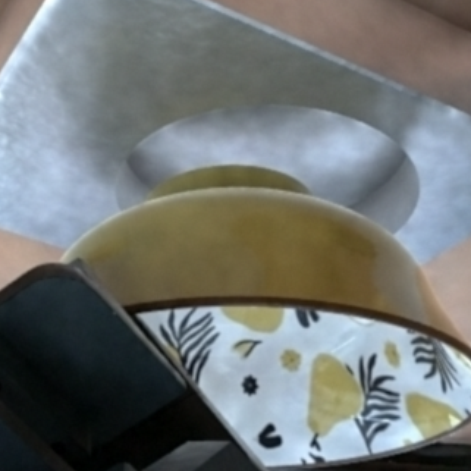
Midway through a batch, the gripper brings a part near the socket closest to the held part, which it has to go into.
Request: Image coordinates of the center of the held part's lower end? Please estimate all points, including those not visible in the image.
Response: (228, 210)
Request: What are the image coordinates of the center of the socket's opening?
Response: (263, 199)
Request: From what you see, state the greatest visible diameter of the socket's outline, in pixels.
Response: 305 px
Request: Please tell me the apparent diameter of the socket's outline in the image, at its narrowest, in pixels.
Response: 166 px
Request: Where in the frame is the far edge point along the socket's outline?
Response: (262, 271)
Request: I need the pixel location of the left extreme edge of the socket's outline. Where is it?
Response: (115, 198)
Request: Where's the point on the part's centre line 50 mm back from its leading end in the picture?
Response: (236, 380)
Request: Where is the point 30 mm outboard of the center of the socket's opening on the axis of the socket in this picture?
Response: (265, 293)
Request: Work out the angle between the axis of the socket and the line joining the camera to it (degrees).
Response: 57 degrees
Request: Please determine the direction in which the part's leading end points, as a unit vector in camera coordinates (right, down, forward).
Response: [0.04, -0.81, 0.59]
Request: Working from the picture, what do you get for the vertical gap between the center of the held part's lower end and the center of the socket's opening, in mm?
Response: 4.2 mm
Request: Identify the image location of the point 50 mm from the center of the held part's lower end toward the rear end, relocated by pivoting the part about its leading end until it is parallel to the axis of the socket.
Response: (228, 378)
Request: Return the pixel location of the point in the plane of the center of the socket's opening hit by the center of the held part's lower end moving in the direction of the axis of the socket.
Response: (228, 198)
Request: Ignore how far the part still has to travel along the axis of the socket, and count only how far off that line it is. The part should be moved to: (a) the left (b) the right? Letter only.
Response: b
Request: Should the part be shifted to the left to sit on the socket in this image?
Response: No
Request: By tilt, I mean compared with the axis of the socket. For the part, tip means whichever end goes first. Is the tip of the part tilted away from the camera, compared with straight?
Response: No
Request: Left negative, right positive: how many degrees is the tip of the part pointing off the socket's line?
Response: -2°
